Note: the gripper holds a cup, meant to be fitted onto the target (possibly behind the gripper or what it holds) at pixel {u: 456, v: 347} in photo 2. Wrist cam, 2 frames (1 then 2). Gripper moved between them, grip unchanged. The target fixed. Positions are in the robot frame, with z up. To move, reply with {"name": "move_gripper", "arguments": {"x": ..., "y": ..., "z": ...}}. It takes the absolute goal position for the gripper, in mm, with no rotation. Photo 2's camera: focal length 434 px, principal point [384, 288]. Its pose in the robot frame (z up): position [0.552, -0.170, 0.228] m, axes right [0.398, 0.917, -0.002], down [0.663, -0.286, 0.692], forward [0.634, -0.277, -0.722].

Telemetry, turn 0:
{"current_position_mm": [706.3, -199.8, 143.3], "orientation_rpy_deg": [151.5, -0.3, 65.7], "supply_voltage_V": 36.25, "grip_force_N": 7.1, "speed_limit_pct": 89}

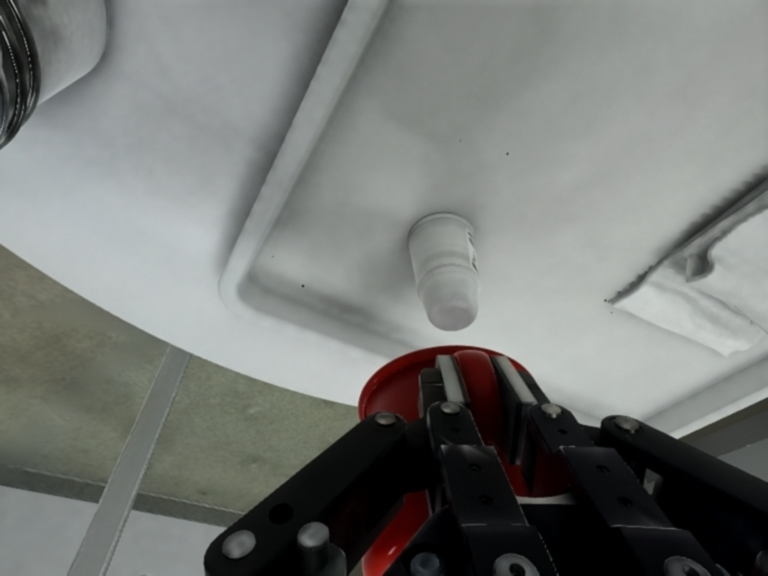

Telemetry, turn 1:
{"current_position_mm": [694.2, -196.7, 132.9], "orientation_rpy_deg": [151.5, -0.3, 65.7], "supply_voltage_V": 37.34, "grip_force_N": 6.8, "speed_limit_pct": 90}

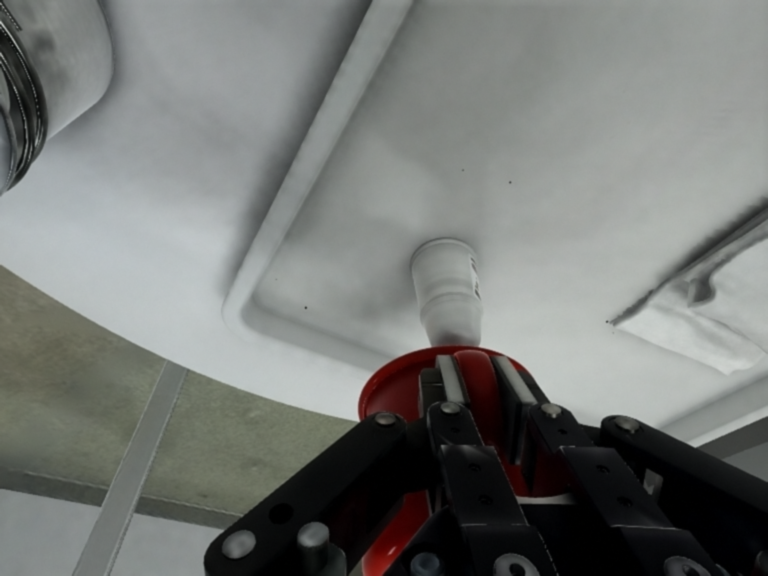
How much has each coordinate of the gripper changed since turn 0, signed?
[-12.1, 3.1, -10.4]
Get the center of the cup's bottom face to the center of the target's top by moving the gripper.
{"name": "move_gripper", "arguments": {"x": 690.8, "y": -186.8, "z": 100.7}}
